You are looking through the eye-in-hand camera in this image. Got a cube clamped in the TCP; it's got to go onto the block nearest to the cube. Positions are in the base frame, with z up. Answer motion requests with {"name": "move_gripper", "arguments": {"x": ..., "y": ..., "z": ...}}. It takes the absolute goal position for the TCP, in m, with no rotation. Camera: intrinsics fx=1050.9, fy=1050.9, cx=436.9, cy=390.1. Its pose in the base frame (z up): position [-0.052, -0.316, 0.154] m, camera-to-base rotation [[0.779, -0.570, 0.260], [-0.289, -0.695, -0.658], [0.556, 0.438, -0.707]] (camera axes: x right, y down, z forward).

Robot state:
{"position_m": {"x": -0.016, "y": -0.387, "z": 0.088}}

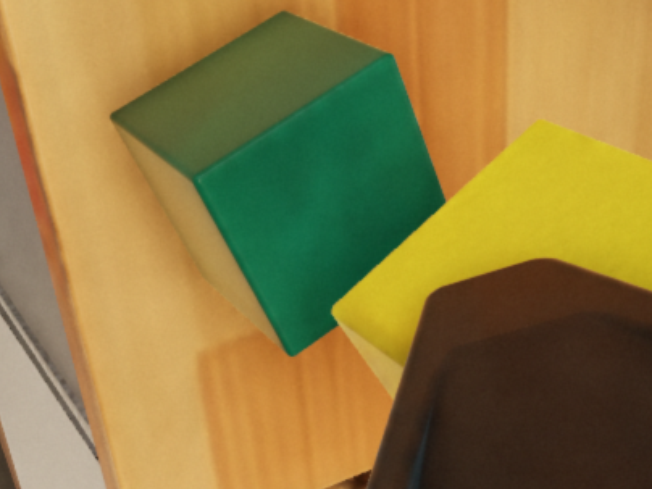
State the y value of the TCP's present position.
-0.387
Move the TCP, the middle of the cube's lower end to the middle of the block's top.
{"name": "move_gripper", "arguments": {"x": -0.018, "y": -0.384, "z": 0.060}}
